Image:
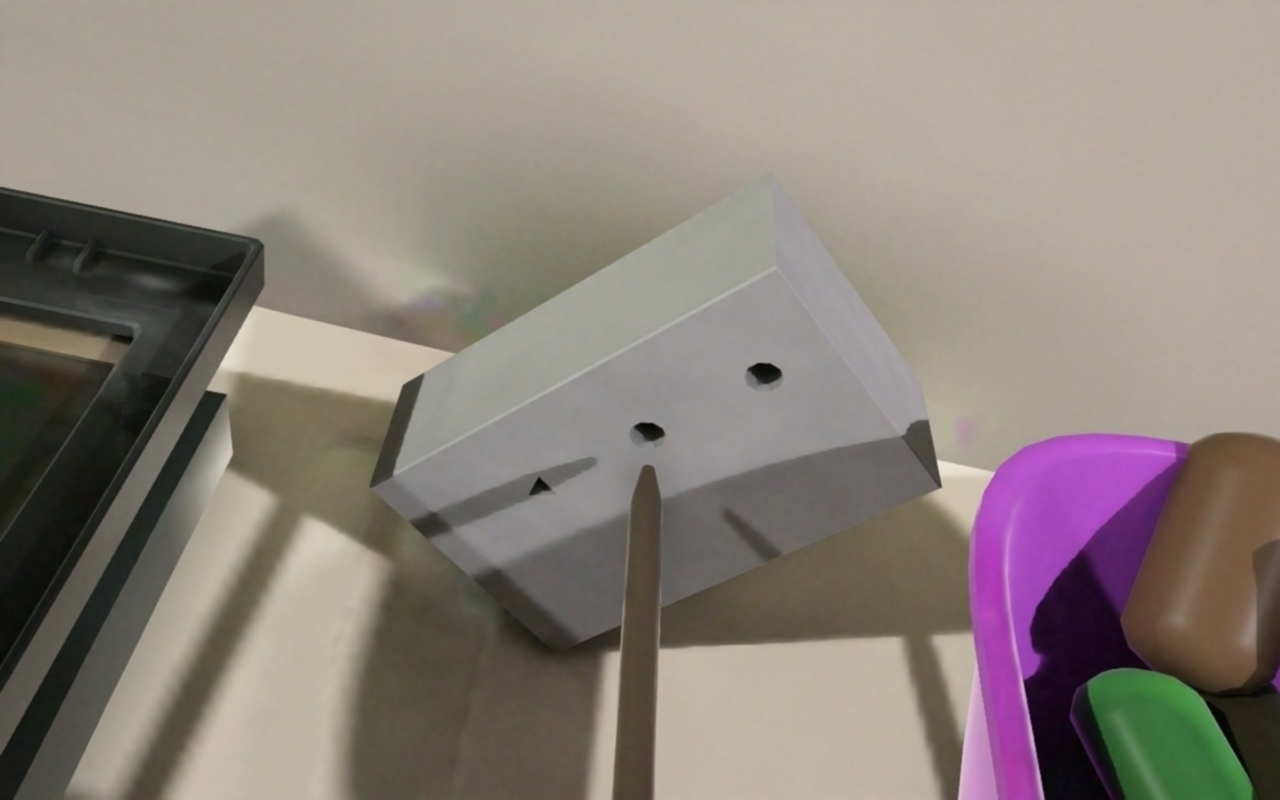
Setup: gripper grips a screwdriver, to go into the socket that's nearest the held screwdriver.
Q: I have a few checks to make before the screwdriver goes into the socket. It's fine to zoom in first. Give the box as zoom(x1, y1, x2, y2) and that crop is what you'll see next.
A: zoom(530, 390, 760, 620)
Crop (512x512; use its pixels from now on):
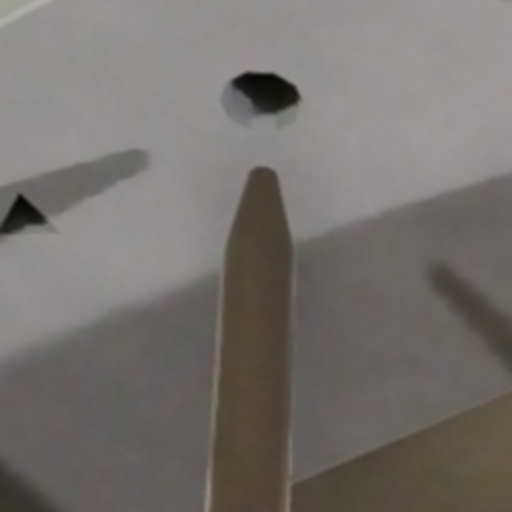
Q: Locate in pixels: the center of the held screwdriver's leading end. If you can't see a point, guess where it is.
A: (262, 178)
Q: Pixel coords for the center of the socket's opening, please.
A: (261, 101)
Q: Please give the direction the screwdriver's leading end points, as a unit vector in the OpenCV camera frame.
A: [0.03, -0.58, 0.82]
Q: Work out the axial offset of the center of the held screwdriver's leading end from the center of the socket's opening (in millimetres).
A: 9.0 mm
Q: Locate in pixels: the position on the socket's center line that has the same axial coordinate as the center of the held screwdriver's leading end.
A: (255, 179)
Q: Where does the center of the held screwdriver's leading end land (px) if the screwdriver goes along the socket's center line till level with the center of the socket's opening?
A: (268, 100)
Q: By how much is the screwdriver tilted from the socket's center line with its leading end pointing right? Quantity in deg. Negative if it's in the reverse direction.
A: -1.2
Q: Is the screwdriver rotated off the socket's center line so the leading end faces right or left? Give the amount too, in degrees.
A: Left, 1.2°
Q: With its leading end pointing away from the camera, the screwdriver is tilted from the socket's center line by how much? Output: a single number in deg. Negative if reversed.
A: +4.2
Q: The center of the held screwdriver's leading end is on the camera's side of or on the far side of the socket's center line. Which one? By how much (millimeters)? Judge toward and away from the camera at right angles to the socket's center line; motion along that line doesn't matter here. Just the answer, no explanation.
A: Camera's side, 0.2 mm
